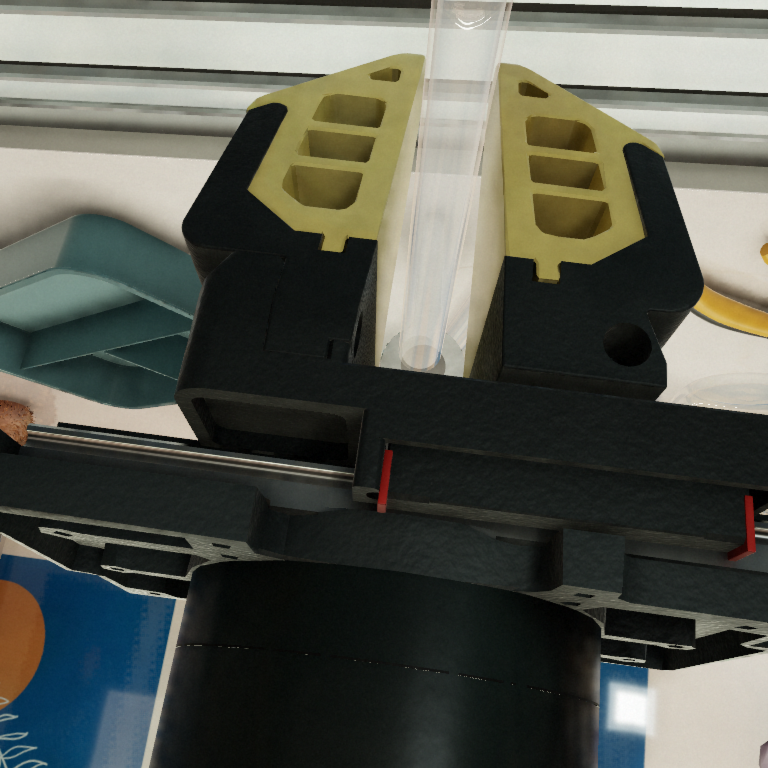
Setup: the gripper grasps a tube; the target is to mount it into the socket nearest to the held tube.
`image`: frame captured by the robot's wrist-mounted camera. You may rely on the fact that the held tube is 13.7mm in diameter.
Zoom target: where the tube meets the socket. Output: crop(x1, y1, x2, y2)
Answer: crop(340, 260, 500, 420)
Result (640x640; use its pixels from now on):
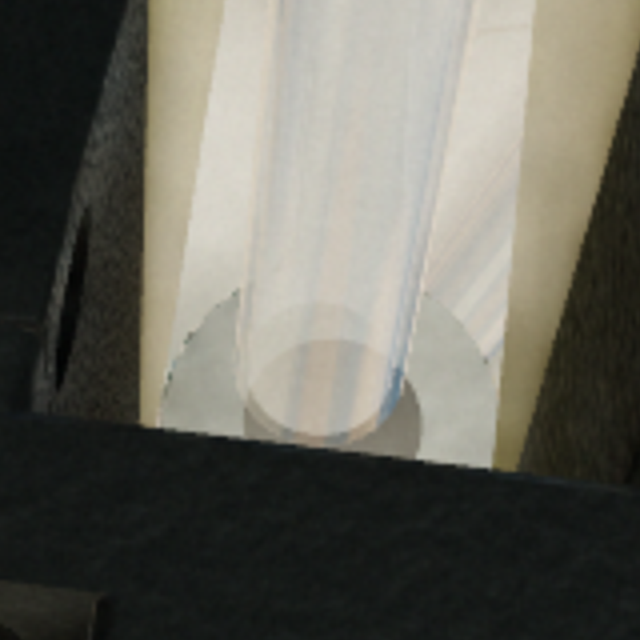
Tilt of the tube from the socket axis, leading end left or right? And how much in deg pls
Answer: 1.1 degrees right
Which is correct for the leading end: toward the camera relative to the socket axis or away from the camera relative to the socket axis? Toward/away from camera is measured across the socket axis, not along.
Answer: Toward
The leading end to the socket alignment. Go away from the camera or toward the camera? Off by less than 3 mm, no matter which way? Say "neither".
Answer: Away
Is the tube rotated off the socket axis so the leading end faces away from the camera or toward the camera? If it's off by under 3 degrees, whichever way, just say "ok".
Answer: Toward
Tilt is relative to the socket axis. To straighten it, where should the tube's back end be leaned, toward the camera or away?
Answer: It should be leaned toward the camera.
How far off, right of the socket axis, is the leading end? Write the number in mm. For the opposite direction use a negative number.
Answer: -2.0
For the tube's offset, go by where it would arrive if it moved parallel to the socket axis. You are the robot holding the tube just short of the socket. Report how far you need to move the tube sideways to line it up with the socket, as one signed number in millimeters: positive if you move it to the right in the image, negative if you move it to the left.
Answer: +2.0 mm
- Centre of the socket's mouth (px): (332, 423)
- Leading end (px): (319, 368)
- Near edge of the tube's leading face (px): (303, 445)
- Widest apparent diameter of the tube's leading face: 171 px
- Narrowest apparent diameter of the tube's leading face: 155 px
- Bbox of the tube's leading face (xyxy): [234, 292, 404, 446]
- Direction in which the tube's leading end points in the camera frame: [-0.02, 0.37, 0.93]
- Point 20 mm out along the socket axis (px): (348, 348)
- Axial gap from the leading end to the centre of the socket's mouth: 25.8 mm
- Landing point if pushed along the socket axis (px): (301, 464)
